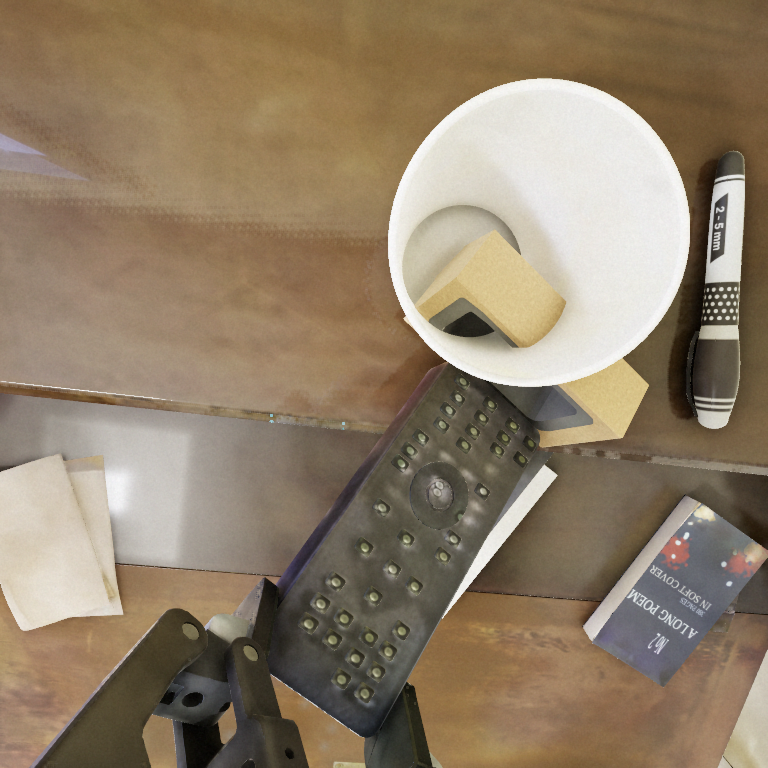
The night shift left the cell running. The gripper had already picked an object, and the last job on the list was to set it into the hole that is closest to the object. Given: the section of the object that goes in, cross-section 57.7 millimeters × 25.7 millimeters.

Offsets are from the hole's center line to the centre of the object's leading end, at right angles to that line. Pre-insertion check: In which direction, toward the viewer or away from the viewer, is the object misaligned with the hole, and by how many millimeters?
Away from the viewer, 25.3 mm
